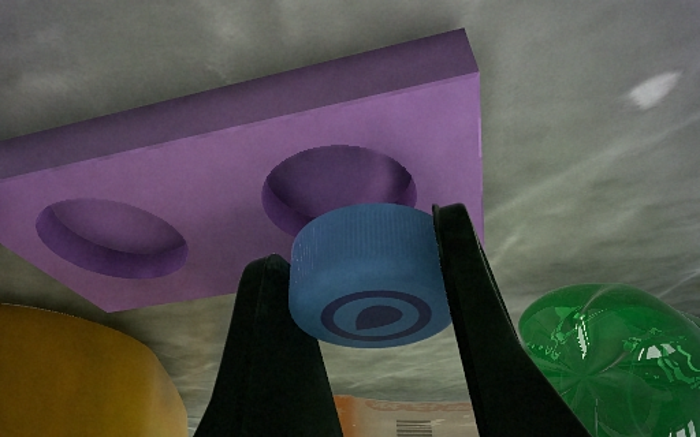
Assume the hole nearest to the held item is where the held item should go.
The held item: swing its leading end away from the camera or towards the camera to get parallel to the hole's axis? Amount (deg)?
1° towards
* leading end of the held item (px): [372, 255]
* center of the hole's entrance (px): [339, 202]
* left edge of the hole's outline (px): [262, 205]
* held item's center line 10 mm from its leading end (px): [374, 298]
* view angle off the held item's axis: 56°
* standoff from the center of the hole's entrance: 0.0149 m
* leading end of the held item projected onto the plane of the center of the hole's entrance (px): [368, 200]
